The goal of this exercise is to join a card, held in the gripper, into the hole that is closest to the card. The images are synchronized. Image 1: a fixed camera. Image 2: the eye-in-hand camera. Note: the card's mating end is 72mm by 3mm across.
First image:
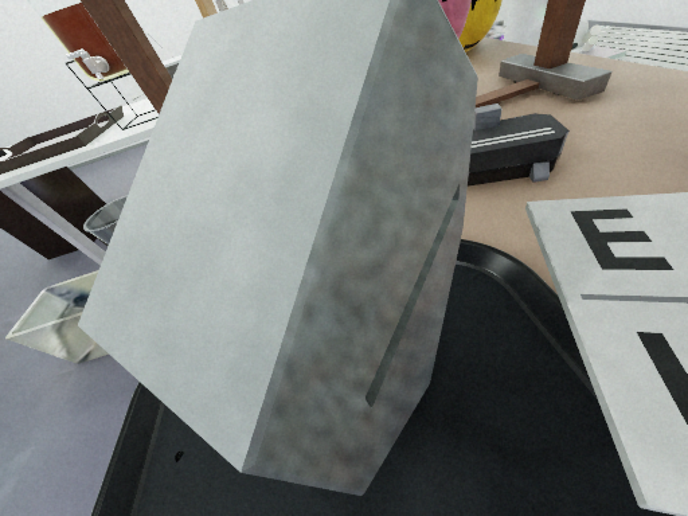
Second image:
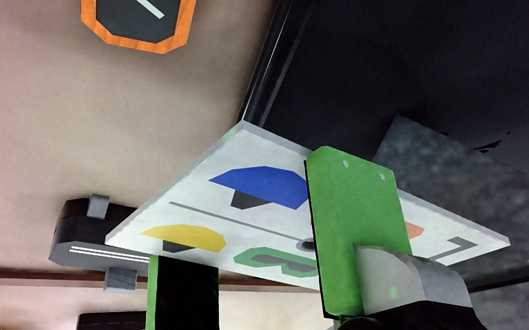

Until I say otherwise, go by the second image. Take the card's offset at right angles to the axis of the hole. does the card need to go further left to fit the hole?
no
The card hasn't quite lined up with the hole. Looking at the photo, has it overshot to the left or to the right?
It has overshot to the left.
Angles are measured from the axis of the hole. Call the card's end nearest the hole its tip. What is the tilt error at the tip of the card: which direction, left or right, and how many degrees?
Right, 18°
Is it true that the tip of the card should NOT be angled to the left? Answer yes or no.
no
